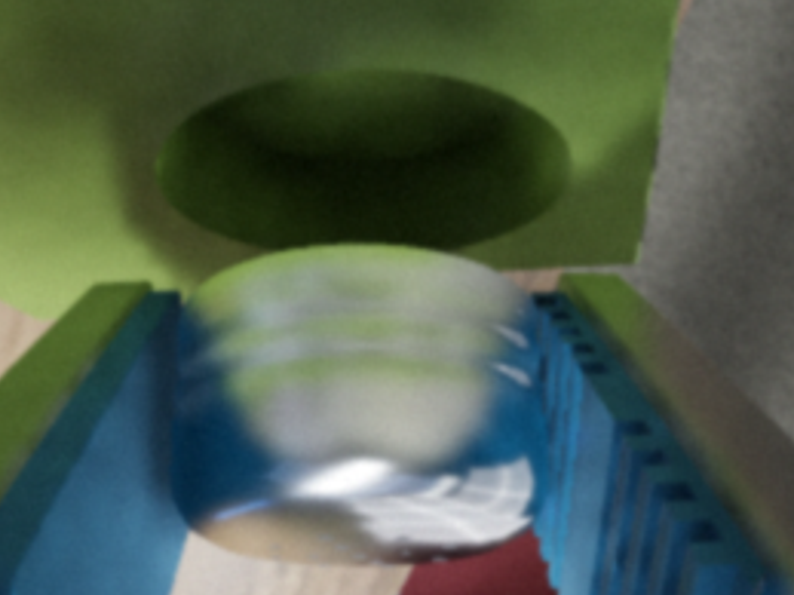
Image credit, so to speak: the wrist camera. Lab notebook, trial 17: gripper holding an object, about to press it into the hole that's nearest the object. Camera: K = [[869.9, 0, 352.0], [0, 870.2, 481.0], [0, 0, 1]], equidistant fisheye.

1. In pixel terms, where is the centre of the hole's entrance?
(364, 183)
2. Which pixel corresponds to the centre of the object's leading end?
(359, 331)
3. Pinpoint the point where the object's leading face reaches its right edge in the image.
(536, 333)
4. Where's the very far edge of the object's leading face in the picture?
(360, 392)
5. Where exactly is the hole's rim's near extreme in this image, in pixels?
(364, 68)
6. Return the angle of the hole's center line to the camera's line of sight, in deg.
64°
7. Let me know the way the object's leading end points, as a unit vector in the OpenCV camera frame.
[0.00, -0.97, 0.24]
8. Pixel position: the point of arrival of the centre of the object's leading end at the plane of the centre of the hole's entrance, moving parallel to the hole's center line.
(358, 208)
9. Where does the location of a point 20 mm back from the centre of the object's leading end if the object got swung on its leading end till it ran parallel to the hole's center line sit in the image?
(361, 546)
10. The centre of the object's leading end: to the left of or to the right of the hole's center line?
Left
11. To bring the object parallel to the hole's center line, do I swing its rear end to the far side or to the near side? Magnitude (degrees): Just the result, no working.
Far side, 7°
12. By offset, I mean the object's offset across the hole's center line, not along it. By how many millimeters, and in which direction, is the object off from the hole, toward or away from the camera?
6 mm away from the camera
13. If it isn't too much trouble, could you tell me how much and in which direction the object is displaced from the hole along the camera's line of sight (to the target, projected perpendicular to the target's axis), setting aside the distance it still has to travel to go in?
6 mm away from the camera
